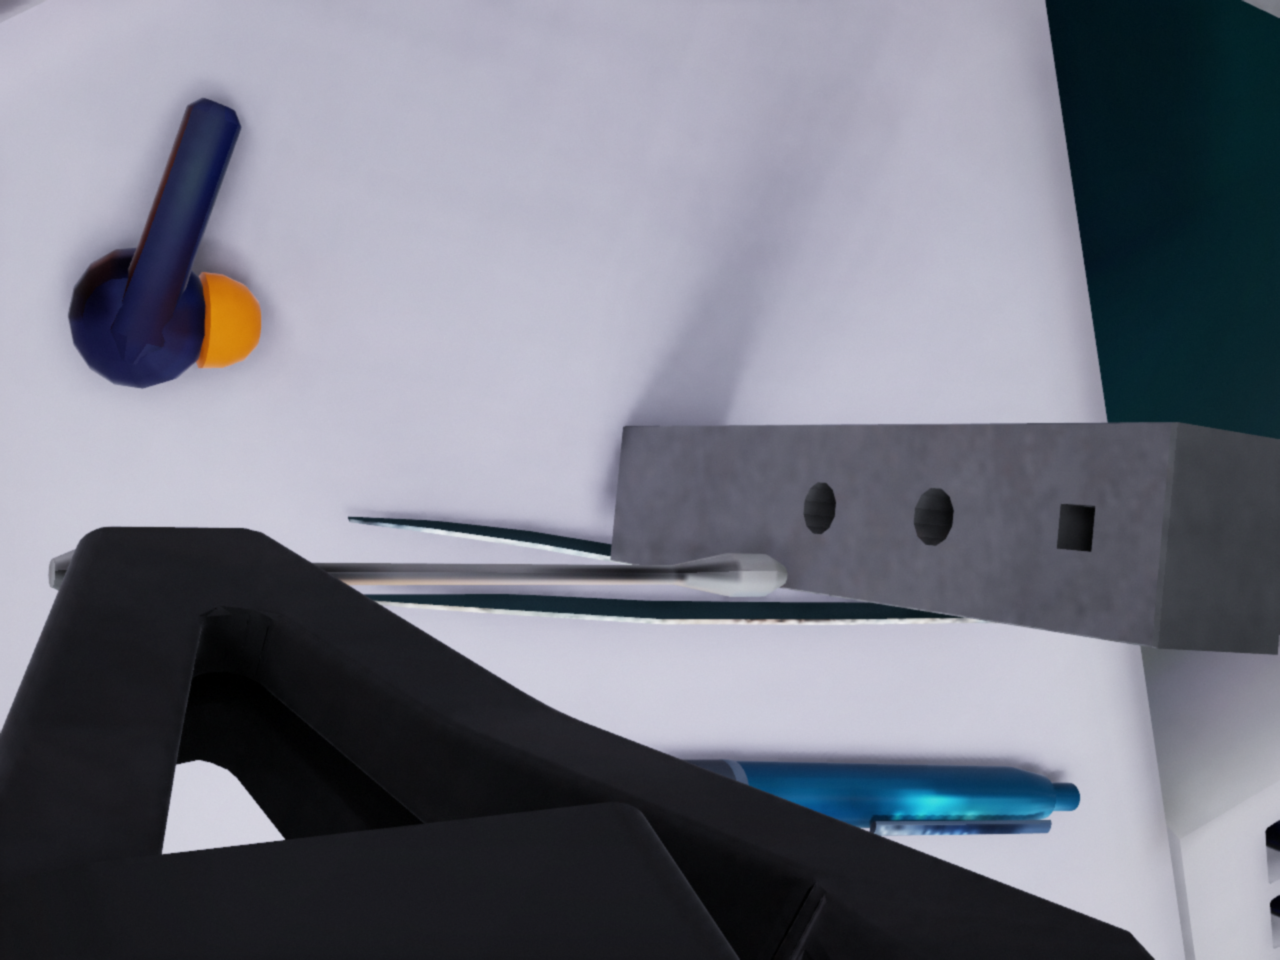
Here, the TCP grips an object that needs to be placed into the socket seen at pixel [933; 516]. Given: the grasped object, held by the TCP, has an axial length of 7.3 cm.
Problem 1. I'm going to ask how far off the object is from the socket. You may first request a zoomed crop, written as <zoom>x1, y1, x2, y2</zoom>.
<zoom>550, 430, 1060, 940</zoom>
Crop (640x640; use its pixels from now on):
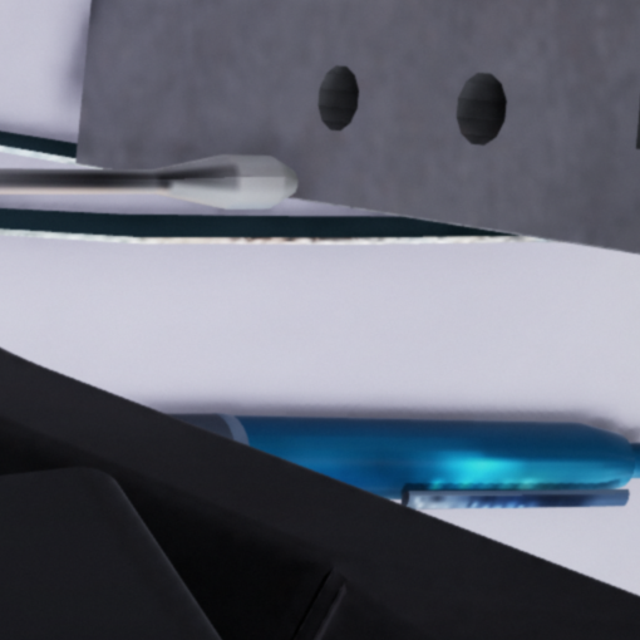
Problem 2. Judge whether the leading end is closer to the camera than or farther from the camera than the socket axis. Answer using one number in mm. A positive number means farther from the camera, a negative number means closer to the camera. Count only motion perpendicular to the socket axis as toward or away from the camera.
6
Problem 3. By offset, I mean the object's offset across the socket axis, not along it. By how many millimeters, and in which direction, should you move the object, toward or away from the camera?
6 mm toward the camera
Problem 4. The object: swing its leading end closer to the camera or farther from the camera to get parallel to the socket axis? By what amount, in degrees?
4.4 degrees closer
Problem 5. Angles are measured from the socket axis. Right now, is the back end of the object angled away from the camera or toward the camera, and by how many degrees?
Toward the camera, 4.4 degrees
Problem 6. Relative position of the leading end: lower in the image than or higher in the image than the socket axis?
Lower
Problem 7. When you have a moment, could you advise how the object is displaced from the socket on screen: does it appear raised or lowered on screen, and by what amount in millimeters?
Lowered, 8 mm
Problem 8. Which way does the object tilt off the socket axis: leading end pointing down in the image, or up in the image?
Up
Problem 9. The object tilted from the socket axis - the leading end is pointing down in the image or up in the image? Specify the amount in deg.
3.1 degrees up
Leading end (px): [289, 182]
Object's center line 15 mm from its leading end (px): [143, 181]
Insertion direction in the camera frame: [0.86, 0.09, 0.50]
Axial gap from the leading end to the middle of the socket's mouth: 15 mm
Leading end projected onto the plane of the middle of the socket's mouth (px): [429, 192]
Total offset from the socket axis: 10 mm
